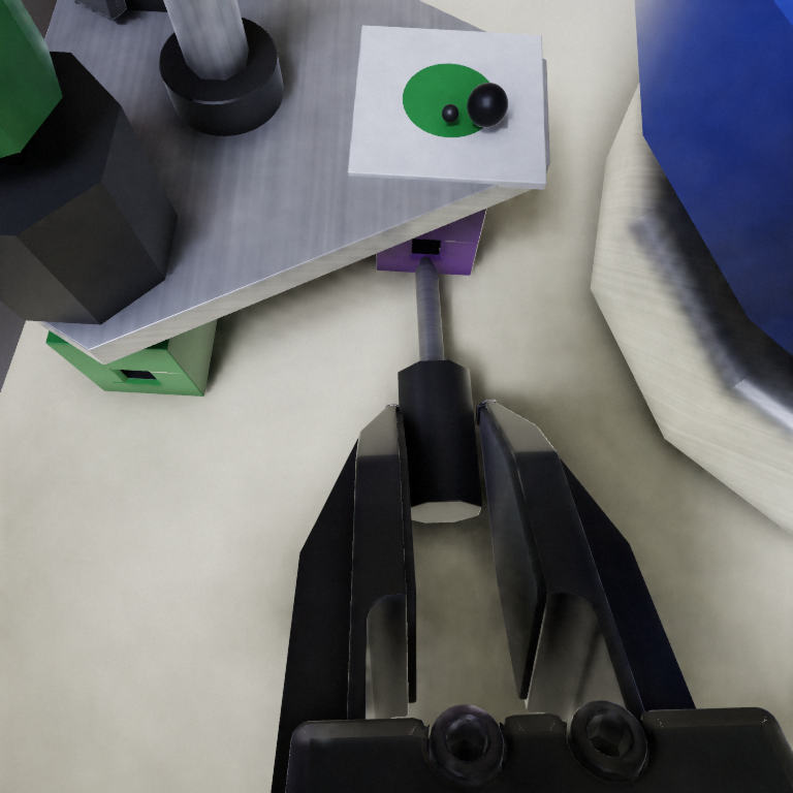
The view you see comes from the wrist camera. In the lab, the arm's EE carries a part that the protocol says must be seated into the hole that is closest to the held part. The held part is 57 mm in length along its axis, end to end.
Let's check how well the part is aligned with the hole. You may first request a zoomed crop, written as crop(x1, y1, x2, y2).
crop(350, 210, 520, 380)
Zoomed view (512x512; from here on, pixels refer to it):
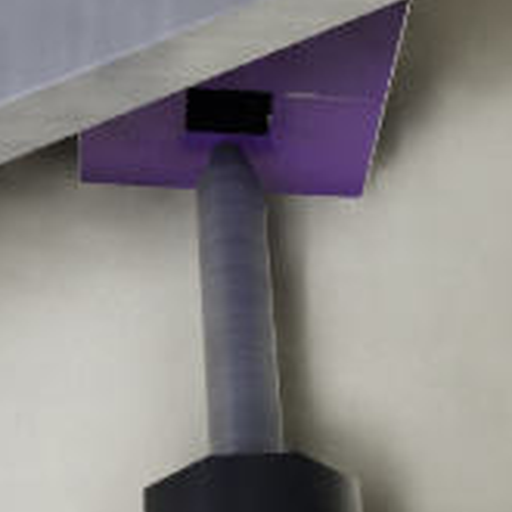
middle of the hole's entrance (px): (228, 117)
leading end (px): (226, 147)
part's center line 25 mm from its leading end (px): (245, 445)
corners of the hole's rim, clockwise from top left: (186, 90), (273, 94), (268, 143), (185, 139)
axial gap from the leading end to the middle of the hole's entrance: 1 mm
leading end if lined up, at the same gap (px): (227, 134)
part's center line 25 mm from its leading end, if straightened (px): (209, 462)
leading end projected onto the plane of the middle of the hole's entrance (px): (227, 130)

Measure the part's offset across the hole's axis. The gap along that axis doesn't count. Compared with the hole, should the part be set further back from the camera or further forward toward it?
Further forward

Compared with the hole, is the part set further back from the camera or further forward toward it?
Further back

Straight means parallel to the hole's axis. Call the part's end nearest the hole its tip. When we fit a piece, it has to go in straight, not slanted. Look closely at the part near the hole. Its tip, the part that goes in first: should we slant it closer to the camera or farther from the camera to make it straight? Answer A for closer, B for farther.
A

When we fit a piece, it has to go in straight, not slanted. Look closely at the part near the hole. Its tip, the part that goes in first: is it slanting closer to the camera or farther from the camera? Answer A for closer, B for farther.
B
